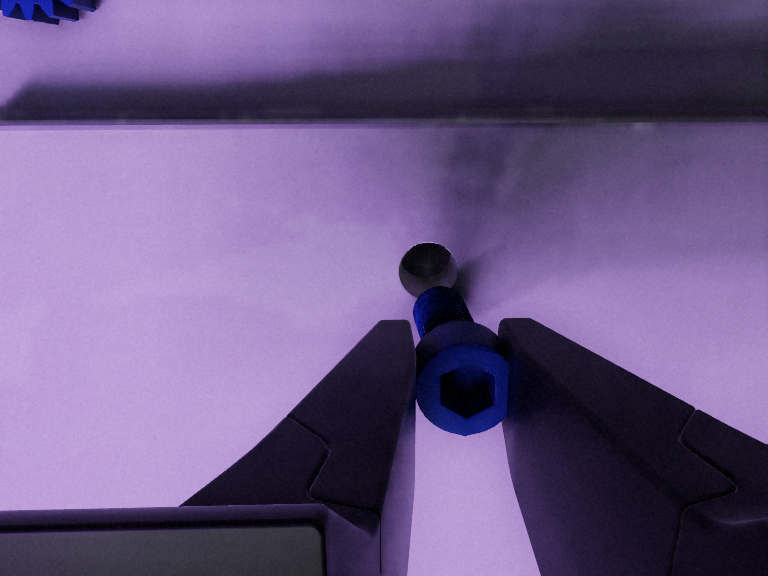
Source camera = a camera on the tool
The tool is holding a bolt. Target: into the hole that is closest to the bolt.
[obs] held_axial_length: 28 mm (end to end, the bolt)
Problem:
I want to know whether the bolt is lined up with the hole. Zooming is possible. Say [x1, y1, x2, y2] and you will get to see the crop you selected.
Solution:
[370, 200, 560, 390]
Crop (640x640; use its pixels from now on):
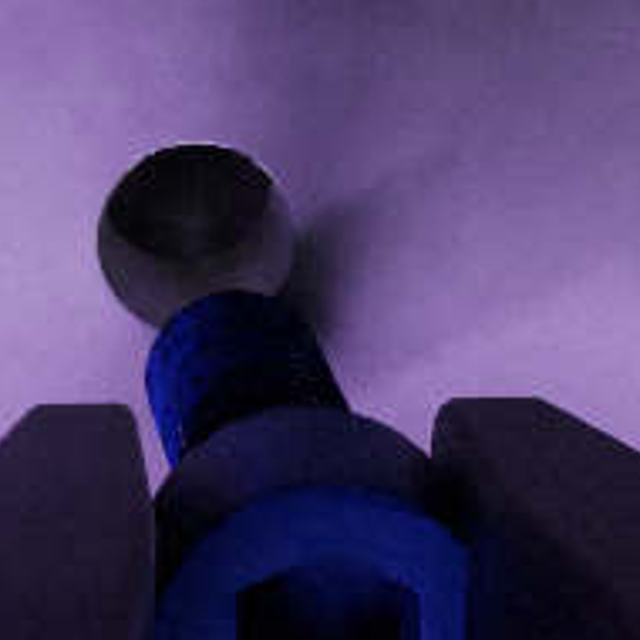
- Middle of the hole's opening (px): x=196, y=240
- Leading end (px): x=232, y=369
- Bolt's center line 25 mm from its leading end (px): x=288, y=606
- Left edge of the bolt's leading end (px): x=143, y=370
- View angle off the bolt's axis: 21.6 degrees

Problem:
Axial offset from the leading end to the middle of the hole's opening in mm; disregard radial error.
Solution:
Can't tell exactly when looking along the axis: probably 0 to 4 mm. A side view would help.
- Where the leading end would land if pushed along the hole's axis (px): x=231, y=362
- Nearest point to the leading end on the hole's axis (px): x=197, y=245

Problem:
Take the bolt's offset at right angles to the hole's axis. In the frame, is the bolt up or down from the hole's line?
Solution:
It's down from the line in the frame.

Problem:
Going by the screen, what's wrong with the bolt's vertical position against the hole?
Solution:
It's low

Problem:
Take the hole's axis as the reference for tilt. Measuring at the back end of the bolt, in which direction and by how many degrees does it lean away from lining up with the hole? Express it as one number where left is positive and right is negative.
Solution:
-1.7°

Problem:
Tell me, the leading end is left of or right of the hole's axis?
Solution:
Right

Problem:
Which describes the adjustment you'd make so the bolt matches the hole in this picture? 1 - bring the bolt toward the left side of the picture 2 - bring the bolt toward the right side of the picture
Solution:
1

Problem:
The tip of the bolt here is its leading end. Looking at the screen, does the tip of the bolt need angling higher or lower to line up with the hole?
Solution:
Lower
